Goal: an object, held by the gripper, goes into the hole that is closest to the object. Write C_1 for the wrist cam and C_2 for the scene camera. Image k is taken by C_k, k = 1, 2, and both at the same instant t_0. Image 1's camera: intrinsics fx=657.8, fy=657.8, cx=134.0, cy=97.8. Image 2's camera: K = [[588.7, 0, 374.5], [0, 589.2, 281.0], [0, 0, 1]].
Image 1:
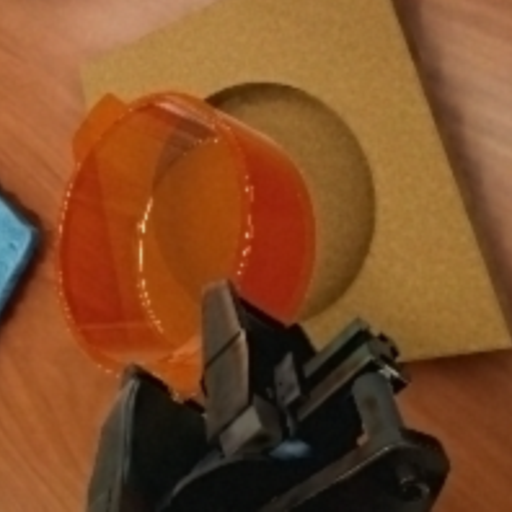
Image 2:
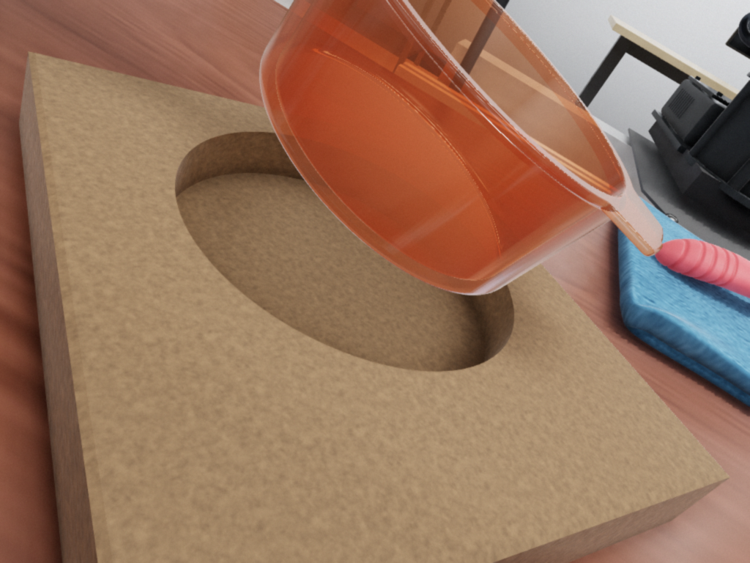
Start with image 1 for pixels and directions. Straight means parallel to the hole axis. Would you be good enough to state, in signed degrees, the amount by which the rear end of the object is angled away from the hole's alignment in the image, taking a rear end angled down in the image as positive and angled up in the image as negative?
-10°

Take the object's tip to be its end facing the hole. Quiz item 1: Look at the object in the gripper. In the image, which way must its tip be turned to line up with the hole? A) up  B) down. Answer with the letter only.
A

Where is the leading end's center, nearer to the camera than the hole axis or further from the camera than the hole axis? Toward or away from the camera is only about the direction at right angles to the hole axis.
Further

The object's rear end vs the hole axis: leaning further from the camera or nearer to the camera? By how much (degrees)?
Further, 13°
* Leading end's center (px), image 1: (217, 243)
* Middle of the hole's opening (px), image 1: (251, 201)
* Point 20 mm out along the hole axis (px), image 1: (225, 199)
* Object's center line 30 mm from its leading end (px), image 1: (155, 229)
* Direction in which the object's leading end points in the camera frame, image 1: [0.73, 0.29, 0.62]
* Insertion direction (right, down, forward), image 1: [0.58, 0.15, 0.80]
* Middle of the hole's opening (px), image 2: (359, 232)
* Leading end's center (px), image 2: (393, 164)
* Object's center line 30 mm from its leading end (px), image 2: (480, 77)
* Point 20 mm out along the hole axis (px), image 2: (396, 163)
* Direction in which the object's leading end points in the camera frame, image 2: [-0.64, 0.55, 0.54]
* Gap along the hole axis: 13.1 mm
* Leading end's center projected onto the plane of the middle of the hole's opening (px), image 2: (371, 206)
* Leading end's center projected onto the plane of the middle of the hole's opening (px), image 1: (235, 242)
